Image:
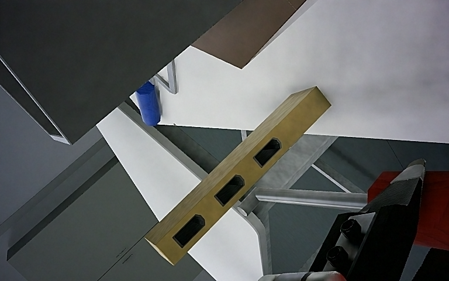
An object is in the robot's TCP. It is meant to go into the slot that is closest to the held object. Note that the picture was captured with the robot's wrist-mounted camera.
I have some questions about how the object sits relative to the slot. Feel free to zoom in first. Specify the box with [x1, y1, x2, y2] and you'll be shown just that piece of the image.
[190, 150, 310, 270]
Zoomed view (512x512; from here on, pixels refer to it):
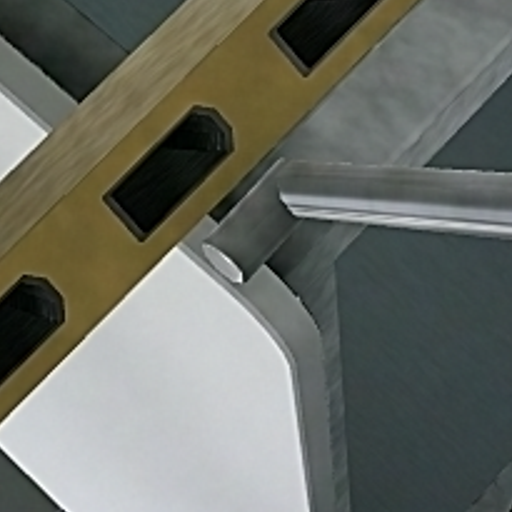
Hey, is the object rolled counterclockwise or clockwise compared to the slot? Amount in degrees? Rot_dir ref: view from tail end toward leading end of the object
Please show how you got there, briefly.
Across its leading end, its midline runs from (210, 262) to (296, 169)
Matched to the slot, that would run from (210, 262) to (296, 169)
So it's rolled about 0°
Answer: 0°
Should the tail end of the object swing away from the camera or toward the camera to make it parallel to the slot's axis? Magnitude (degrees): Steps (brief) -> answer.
Leading end at (253, 215)
50 mm back along its center line: (468, 239)
If it were straight, that would be at (431, 242)
The difference has a component of 37.9 px away from the camera
At about 8.3 px/mm, that's 37.9 / 8.3 = 4.6 mm
Its tail end leans asin(4.6 / 50) = 5° that way, so its leading end points toward the camera
Answer: Toward, 5°
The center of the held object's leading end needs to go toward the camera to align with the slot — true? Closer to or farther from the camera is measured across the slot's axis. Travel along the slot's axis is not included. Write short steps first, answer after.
Leading end at (253, 215), slot at (173, 169)
Gap along the axis ≈ 20.4 mm
Pushed straight in, it lands at (197, 206)
Its miss has a component of 29.4 px away from the camera
Scale that way ≈ 6.71 px/mm
Offset = 29.4 / 6.71 = 4.4 mm
Answer: Yes
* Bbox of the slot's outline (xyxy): [114, 113, 225, 233]
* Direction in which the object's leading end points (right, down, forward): [-0.42, 0.06, 0.91]
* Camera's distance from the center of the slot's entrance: 28.5 cm
